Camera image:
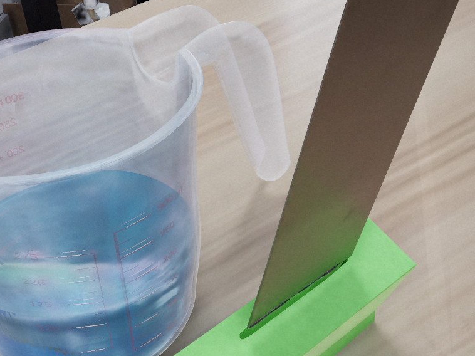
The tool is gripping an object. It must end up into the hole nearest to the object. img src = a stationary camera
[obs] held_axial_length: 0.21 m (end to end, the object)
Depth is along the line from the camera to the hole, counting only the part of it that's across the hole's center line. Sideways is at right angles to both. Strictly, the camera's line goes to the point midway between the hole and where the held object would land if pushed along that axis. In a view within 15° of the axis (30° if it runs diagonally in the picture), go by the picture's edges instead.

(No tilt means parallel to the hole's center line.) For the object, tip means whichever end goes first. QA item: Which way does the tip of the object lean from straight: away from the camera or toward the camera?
The tip leans 6° toward the camera.

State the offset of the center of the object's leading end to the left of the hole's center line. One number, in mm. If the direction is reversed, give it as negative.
-0.4

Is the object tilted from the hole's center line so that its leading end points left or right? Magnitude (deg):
10 degrees right

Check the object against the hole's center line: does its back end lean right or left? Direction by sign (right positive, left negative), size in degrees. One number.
-10

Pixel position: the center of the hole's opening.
[296, 295]

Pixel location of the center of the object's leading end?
[301, 291]

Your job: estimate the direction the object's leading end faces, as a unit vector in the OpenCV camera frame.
[-0.12, 0.71, 0.69]

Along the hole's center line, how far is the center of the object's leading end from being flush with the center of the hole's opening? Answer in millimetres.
2.9 mm

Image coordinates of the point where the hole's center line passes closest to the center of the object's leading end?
[300, 291]

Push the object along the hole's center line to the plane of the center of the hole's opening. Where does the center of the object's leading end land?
[297, 296]
